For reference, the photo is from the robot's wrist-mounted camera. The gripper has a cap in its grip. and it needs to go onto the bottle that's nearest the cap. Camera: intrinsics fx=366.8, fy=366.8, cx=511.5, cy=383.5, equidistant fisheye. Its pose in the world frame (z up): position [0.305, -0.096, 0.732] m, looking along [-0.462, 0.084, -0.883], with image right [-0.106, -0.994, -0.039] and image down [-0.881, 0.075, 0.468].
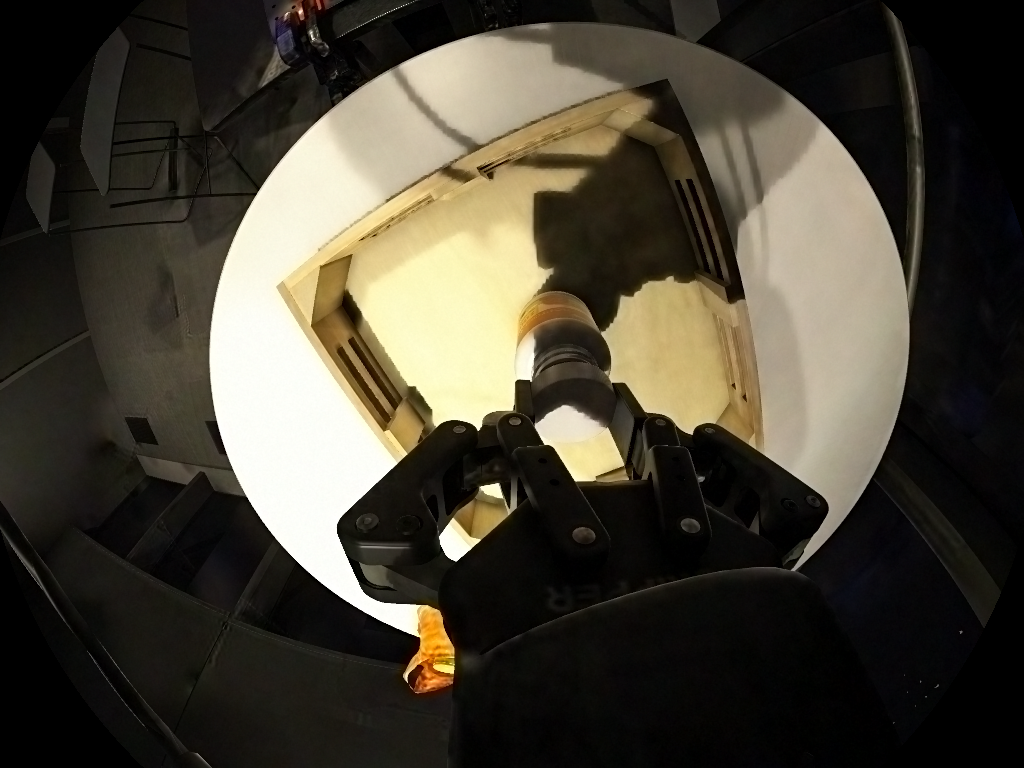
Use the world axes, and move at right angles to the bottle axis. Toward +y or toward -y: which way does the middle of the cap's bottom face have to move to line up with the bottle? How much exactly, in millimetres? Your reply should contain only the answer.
0.4 mm -y

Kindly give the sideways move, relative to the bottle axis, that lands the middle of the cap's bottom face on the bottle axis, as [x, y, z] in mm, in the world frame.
[-5.3, -0.4, 0.0]

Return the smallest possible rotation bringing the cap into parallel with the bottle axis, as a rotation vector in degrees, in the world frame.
[-1, 11, 0]

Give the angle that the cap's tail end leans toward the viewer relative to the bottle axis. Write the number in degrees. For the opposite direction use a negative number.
-11

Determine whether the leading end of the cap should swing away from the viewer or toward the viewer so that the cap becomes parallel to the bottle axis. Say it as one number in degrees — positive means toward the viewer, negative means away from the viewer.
-11

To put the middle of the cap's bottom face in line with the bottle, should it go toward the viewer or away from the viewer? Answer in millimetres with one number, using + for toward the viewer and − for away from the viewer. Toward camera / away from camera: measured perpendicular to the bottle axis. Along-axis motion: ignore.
-5.3

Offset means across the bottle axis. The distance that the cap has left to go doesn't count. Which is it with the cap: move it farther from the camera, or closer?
Move it farther from the camera, 5.3 mm.

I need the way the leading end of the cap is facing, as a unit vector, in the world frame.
[0.20, 0.02, -0.98]

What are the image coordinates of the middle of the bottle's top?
(567, 389)

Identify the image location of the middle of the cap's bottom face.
(570, 397)

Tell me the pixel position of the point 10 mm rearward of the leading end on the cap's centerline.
(572, 411)

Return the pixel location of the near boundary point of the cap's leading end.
(563, 362)

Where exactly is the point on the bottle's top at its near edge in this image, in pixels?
(561, 358)

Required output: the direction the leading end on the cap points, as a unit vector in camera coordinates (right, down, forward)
[0.00, -0.63, 0.78]

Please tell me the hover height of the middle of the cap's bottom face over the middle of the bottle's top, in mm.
17.3

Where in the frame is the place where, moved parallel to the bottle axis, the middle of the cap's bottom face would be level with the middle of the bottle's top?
(566, 380)
